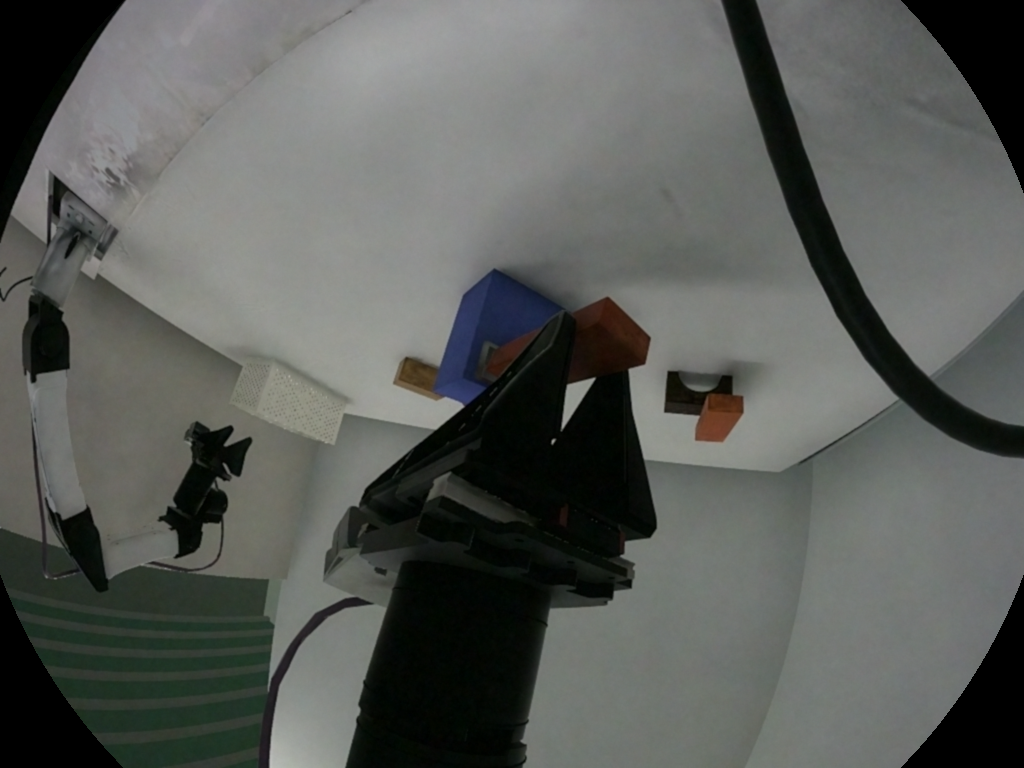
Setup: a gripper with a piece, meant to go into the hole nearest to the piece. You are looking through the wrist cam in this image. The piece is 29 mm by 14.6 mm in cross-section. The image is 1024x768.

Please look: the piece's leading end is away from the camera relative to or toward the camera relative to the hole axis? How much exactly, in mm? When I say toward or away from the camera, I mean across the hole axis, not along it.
Toward, 3.8 mm

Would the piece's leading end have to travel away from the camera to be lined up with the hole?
Yes

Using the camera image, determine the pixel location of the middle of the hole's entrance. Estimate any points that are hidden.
(509, 371)

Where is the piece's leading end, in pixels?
(509, 373)

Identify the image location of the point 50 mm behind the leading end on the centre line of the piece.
(566, 352)

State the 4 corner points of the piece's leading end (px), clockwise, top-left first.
(494, 349), (532, 375), (524, 396), (484, 370)

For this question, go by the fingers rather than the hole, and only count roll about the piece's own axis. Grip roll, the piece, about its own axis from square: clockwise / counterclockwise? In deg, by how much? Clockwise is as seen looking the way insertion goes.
Counterclockwise, 2°

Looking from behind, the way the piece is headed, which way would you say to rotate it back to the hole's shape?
Counterclockwise.

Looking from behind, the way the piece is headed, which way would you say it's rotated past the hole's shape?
Clockwise.

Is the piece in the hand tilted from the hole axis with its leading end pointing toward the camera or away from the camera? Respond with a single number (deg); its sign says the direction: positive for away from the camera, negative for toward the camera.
0

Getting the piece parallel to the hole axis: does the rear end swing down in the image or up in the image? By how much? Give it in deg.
Up, 1°

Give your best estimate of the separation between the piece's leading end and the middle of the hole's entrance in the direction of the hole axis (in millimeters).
4.9 mm

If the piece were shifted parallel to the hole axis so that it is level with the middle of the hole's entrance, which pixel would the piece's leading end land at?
(505, 374)
